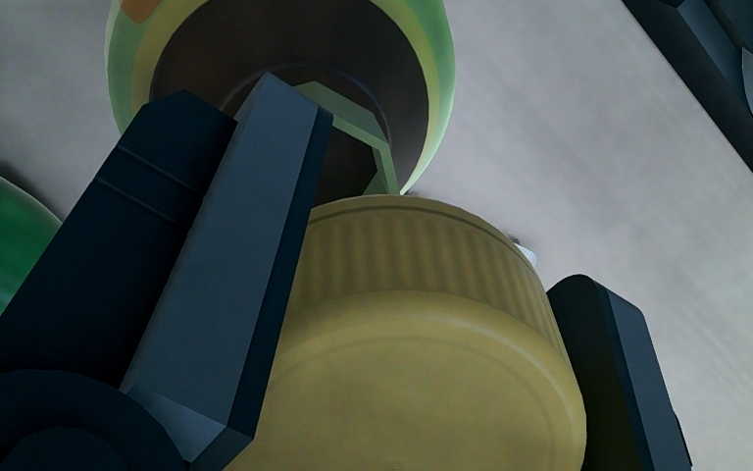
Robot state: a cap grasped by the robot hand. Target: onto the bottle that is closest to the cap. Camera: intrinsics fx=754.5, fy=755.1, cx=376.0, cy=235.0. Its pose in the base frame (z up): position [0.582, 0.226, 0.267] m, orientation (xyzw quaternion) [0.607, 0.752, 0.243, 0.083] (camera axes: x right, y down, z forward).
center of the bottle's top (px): (312, 200)
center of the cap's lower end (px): (381, 340)
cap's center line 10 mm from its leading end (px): (389, 412)
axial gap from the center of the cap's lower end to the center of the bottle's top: 37.6 mm
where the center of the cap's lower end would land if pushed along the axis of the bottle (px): (333, 180)
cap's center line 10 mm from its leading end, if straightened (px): (402, 411)

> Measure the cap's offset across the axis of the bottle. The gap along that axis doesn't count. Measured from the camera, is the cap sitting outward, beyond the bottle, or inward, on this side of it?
Inward

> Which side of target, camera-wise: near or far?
Near.

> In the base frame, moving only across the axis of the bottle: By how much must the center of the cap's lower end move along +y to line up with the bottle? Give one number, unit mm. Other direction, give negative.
-2.3

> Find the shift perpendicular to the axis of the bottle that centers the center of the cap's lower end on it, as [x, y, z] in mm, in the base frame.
[3.5, -2.3, 0.0]

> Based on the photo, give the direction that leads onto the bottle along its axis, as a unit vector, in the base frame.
[0.00, 0.00, -1.00]

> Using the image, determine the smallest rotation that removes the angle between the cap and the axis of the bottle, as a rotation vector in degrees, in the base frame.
[-6, -2, 0]

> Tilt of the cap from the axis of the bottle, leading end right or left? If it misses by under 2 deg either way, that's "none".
right

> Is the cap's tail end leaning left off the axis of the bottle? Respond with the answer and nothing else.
yes
